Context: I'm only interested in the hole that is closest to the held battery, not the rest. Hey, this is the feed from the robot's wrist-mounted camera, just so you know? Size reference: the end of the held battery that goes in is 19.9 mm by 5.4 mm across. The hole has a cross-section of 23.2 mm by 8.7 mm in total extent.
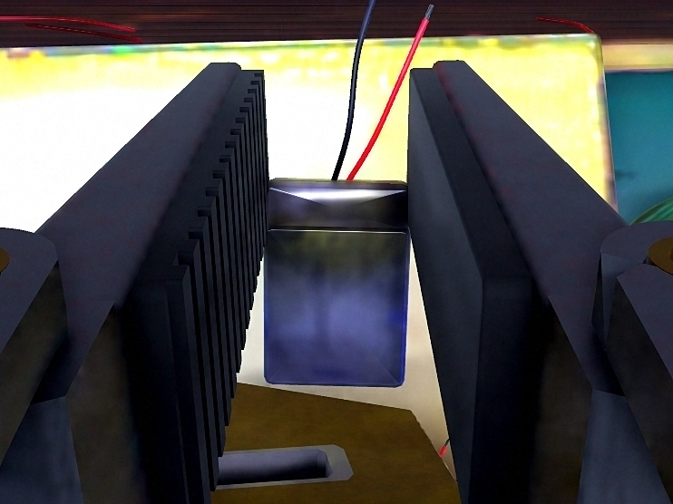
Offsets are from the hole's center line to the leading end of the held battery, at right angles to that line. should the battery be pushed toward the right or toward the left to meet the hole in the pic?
toward the left
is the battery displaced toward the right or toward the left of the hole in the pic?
toward the right
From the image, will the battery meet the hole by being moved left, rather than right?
Yes
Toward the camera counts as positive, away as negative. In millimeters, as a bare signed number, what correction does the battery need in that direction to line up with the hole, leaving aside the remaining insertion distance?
5.3
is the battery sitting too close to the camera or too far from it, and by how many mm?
too far from the camera, 5.3 mm
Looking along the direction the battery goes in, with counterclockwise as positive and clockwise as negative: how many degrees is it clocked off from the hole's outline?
-11°
